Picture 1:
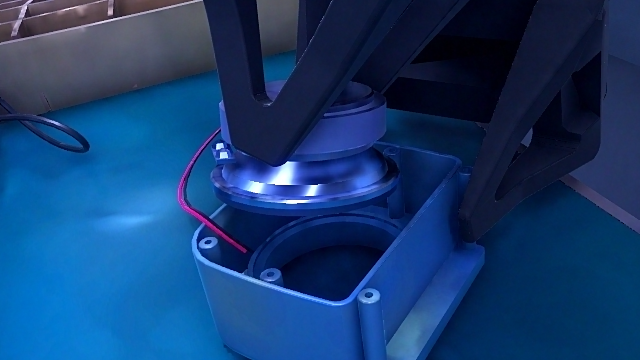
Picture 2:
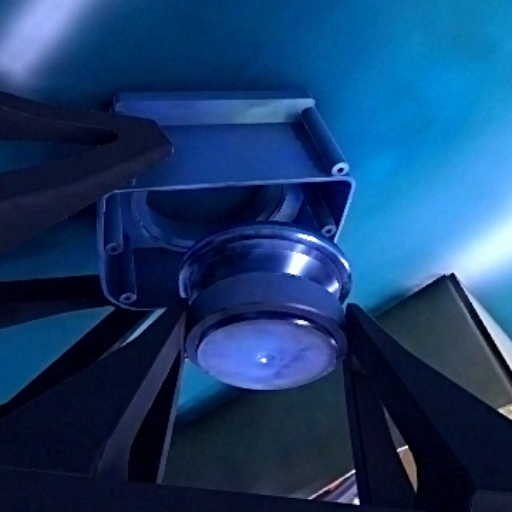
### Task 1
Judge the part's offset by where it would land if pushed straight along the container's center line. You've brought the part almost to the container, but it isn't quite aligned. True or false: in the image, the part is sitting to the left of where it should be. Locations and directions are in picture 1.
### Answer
True
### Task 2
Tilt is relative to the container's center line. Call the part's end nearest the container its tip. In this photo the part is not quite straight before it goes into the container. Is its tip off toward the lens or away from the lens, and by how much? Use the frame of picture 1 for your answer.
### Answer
Toward the lens, 12°
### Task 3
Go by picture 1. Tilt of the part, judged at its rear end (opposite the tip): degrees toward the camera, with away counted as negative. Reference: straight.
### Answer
-12°
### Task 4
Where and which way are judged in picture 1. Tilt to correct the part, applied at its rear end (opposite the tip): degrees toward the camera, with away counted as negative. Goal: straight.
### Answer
12°
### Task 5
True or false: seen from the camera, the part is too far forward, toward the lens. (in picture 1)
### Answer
True
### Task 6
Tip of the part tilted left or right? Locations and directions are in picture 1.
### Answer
Left
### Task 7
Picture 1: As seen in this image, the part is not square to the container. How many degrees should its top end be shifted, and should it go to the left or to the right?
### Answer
6 degrees, to the left
